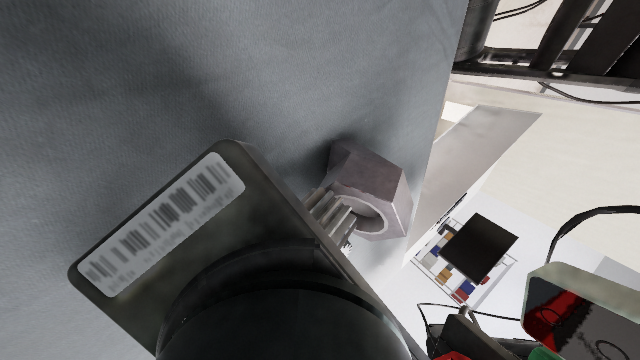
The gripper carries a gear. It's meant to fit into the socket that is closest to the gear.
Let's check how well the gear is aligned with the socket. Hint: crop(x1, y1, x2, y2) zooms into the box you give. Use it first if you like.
crop(270, 110, 410, 250)
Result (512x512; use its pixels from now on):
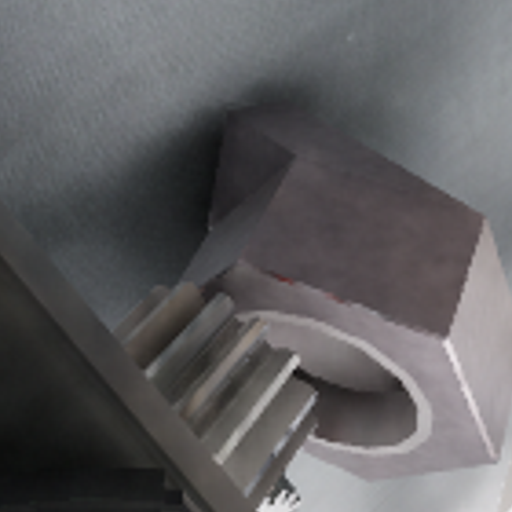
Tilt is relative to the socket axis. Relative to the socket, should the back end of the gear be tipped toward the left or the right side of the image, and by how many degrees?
Toward the right side, 11 degrees
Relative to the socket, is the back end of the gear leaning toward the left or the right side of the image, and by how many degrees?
Toward the left side, 11 degrees
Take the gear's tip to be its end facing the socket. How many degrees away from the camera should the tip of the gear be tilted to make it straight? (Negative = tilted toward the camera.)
-5°
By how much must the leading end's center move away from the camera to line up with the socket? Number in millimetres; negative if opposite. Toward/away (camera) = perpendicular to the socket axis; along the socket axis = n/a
7.1
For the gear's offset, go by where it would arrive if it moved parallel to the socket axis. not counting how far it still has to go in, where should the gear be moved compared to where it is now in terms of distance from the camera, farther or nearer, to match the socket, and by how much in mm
farther, 7.1 mm
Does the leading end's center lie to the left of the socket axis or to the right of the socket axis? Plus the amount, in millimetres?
left, 18.0 mm
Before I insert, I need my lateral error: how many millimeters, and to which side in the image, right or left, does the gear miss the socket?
18.0 mm, left
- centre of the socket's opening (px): (312, 388)
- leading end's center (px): (226, 364)
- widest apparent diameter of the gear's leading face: 212 px
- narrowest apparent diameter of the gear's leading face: 107 px
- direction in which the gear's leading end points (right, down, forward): [0.60, -0.57, 0.56]
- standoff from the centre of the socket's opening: 7.9 mm
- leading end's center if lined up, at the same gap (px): (299, 419)
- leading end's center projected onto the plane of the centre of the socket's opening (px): (241, 334)
